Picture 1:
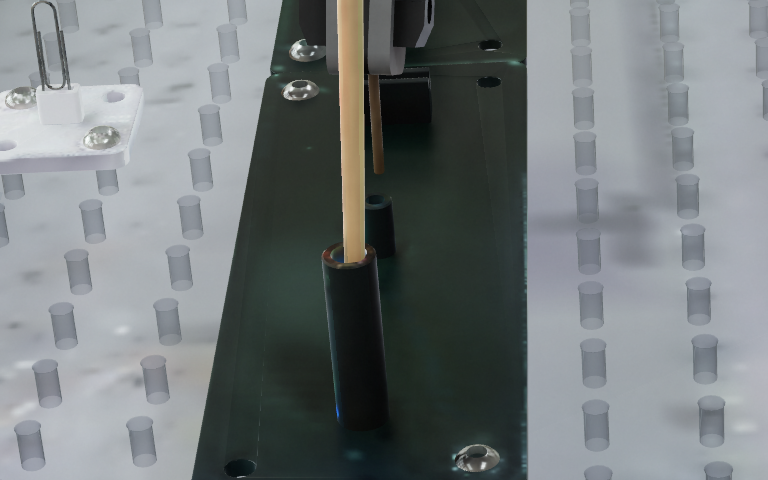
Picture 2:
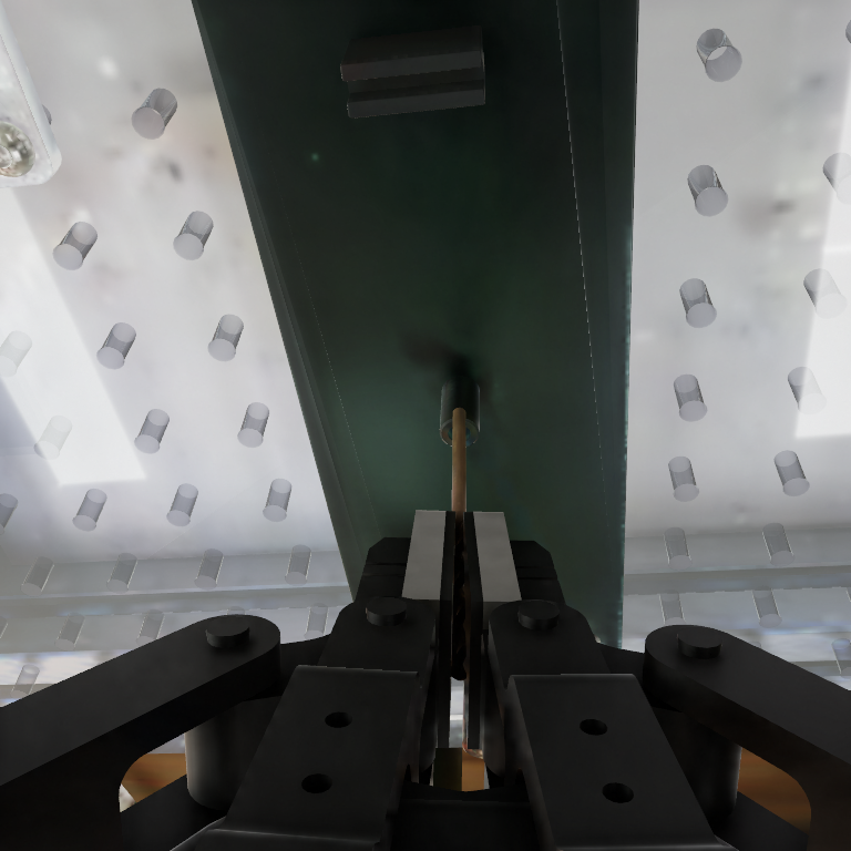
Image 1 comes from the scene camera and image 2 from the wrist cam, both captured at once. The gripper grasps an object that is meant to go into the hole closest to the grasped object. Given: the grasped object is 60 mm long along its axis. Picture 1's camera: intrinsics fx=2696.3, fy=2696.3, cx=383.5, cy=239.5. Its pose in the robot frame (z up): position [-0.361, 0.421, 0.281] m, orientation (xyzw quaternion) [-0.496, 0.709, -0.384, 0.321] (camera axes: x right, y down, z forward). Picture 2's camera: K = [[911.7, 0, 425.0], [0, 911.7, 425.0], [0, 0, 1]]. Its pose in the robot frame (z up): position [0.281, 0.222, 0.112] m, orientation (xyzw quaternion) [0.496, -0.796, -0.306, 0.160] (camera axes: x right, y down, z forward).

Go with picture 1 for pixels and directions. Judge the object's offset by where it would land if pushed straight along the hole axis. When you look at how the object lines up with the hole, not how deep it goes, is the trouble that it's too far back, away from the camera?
Yes
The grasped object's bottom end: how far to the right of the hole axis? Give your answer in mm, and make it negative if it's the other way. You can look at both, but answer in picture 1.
1.5
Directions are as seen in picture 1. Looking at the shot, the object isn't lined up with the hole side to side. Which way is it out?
Right
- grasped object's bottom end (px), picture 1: (379, 172)
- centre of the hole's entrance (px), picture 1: (375, 199)
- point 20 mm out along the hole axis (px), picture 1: (368, 124)
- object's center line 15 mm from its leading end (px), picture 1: (375, 116)
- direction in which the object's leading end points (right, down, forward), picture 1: [0.05, 0.86, 0.50]
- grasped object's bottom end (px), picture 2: (459, 411)
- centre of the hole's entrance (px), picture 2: (459, 434)
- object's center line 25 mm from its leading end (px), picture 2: (458, 504)
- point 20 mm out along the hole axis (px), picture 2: (457, 505)
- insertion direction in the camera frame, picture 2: [0.05, -0.65, 0.76]
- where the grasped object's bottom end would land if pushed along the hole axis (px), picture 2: (459, 402)
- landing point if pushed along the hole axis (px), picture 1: (380, 182)
